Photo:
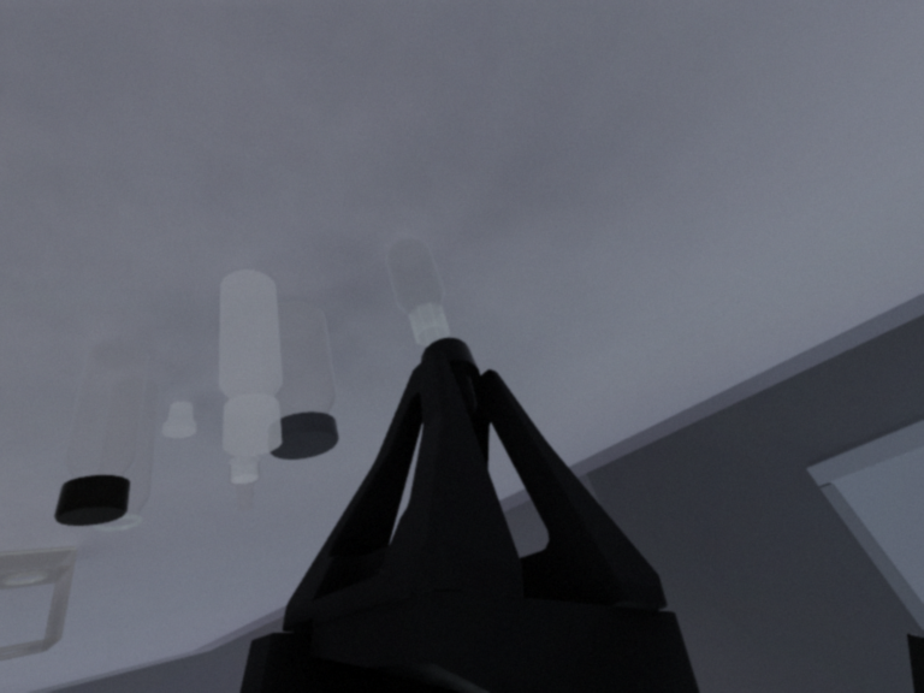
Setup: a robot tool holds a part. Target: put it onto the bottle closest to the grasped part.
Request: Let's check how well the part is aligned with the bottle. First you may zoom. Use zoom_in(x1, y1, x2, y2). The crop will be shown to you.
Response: zoom_in(380, 290, 510, 420)
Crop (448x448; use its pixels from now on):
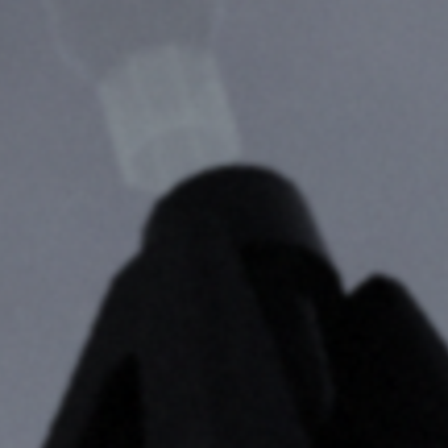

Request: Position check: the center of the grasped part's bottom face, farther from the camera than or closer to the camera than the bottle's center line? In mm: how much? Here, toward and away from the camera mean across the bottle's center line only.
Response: 0 mm

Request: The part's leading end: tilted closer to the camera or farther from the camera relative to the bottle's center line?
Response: Farther

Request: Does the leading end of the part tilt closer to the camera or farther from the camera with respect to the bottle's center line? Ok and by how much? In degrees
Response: 21° farther

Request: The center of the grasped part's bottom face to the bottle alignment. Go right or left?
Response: Left

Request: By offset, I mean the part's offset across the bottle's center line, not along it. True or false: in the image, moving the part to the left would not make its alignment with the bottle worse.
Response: True

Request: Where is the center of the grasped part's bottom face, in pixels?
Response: (226, 236)

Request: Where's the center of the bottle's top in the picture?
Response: (180, 157)

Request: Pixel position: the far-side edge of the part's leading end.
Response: (246, 299)

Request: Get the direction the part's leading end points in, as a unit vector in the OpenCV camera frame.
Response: [-0.23, -0.57, 0.79]

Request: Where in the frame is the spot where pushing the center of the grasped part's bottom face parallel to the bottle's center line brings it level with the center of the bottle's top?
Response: (199, 150)
